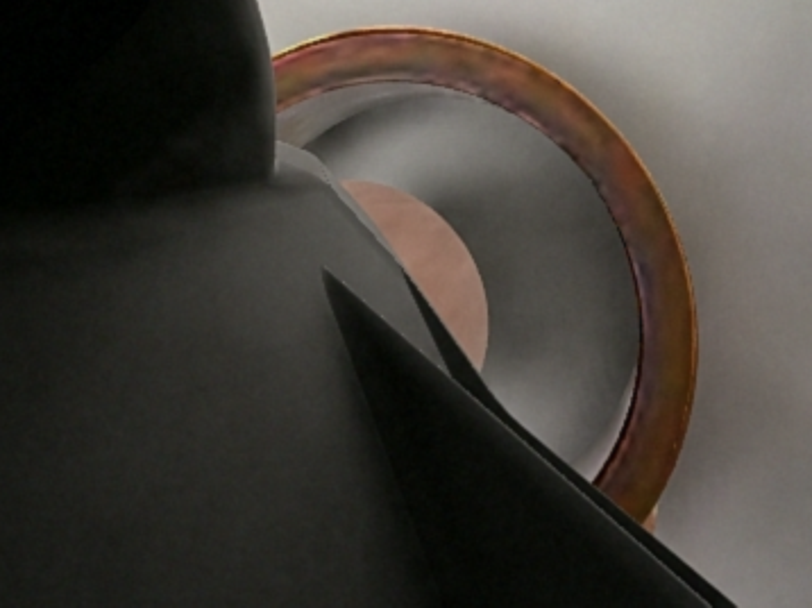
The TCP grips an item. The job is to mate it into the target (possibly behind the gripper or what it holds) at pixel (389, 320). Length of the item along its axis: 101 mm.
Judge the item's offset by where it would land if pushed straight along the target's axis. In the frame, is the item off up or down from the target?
up

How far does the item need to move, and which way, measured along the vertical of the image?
1.0 mm toward the bottom

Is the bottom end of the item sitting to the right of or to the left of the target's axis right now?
left

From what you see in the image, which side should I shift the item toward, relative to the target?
The right

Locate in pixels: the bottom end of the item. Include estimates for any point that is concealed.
(352, 315)

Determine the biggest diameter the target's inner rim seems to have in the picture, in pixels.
500 px

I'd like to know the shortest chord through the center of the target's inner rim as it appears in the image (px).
464 px

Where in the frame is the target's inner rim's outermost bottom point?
(392, 574)

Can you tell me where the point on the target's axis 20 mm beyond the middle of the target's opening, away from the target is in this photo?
(362, 337)

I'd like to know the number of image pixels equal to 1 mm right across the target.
6.1

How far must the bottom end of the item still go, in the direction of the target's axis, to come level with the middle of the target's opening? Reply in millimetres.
Hard to tell from nearly end-on: probably 0 to 9 mm. A side view would settle it.

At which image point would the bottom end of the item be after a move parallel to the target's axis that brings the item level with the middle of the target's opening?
(356, 313)
